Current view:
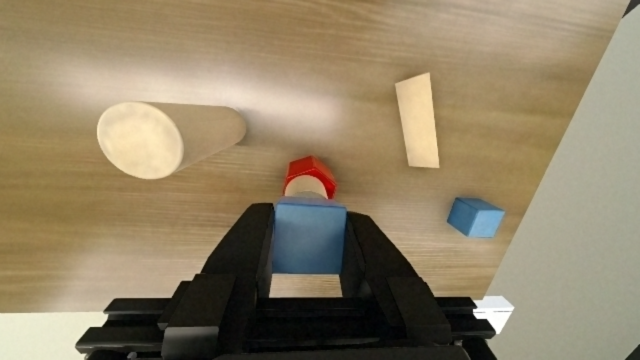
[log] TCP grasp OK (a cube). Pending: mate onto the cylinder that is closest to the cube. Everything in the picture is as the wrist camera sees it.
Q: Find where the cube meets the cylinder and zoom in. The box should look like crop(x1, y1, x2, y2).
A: crop(200, 140, 360, 300)
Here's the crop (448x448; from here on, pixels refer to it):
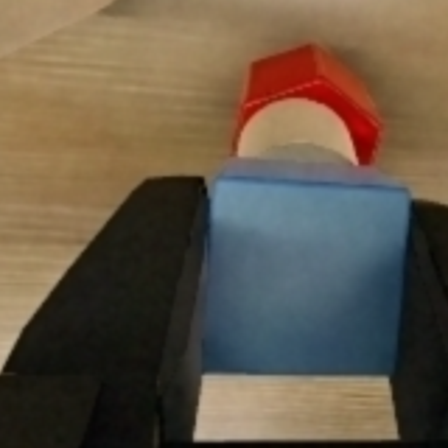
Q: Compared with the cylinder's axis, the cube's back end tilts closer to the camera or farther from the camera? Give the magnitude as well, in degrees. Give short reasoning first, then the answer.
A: If it were straight, the cube would be seen about 32° from end-on
It's seen about 14° from end-on
Its back end leans 32 - 14 = 18° closer to the camera, so its leading end points farther from the camera
Final answer: 18 degrees closer
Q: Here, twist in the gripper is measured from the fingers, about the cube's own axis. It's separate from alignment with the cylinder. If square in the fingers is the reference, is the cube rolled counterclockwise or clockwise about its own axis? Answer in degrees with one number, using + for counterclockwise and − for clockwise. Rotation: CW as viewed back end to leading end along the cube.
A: -1
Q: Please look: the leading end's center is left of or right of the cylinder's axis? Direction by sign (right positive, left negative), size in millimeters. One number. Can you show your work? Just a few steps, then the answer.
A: Leading end at (297, 232), cylinder at (299, 206)
Gap along the axis ≈ 9.6 mm
Pushed straight on, it lands at (295, 207)
Its miss has a component of 4.1 px left
Scale that way ≈ 4.77 px/mm
Offset = 4.1 / 4.77 = 0.9 mm
Final answer: -0.9
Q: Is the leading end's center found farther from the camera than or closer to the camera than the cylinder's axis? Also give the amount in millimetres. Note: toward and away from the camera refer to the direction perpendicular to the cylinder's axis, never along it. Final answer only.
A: 0.2 mm farther
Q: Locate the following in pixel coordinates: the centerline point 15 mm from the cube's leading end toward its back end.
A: (302, 253)
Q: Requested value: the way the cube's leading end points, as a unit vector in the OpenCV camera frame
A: [-0.12, -0.02, 0.99]
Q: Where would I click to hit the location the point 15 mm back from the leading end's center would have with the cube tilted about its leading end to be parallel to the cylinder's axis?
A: (300, 280)
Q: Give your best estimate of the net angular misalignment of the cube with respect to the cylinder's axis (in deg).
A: 19
